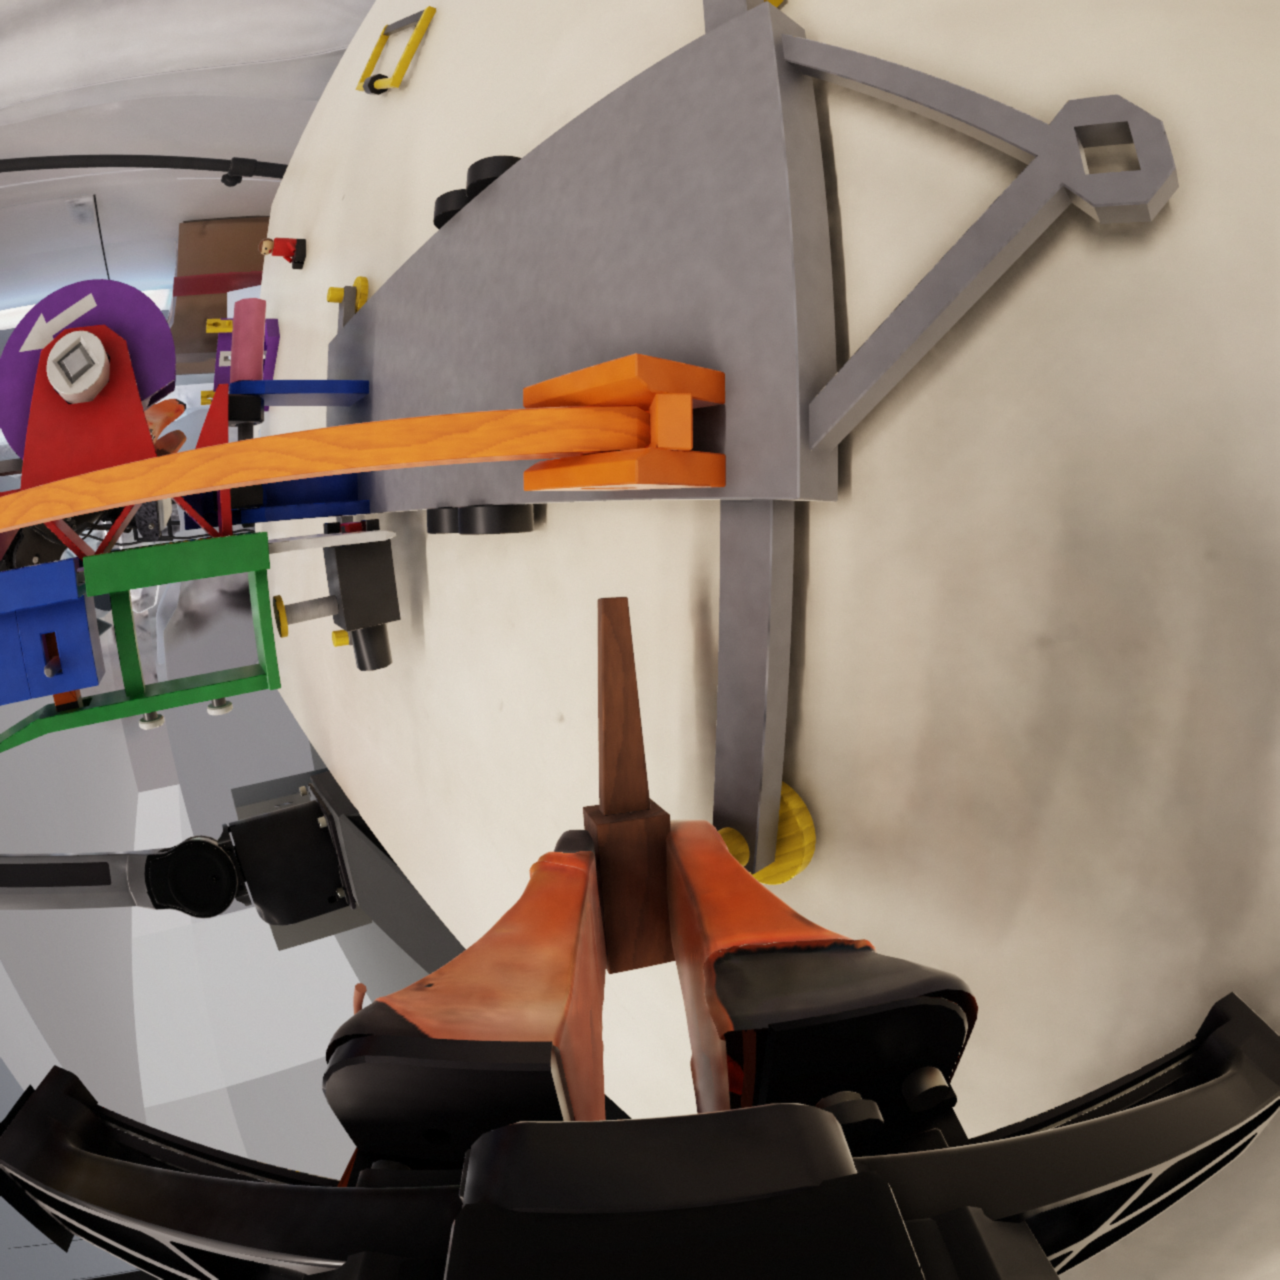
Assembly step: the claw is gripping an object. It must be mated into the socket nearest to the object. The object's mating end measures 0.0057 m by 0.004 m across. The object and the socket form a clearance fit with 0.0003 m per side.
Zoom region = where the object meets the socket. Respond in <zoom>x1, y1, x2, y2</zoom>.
<zoom>380, 390, 770, 780</zoom>
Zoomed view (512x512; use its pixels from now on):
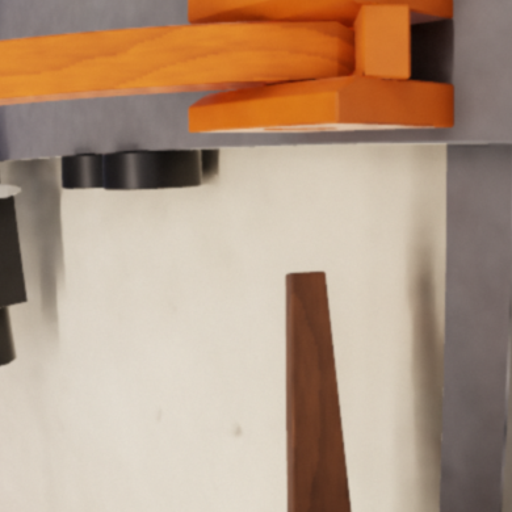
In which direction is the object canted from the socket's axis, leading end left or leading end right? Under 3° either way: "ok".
ok
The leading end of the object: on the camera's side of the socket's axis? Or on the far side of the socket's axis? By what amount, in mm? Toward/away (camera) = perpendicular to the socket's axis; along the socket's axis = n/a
Can't tell exactly from this view: somewhere between 11 mm to the camera's side and 13 mm to the far side. A closer look or another angle would help.
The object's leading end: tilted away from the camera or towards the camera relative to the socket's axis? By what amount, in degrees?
Away, 10°
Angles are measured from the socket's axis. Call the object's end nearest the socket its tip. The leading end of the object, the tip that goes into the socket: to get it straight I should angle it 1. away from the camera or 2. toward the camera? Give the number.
2
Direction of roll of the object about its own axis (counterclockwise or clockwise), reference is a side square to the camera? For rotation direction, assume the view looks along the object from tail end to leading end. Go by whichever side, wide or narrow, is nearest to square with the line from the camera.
Clockwise
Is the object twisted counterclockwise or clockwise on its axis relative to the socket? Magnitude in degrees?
Clockwise, 15°
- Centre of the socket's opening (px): [299, 128]
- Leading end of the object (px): [305, 272]
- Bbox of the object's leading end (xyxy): [284, 271, 326, 273]
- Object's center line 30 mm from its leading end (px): [317, 484]
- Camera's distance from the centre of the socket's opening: 11.3 cm
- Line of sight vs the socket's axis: 88°
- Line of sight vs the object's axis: 88°
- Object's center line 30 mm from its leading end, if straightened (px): [312, 474]
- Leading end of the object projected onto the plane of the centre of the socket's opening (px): [300, 128]
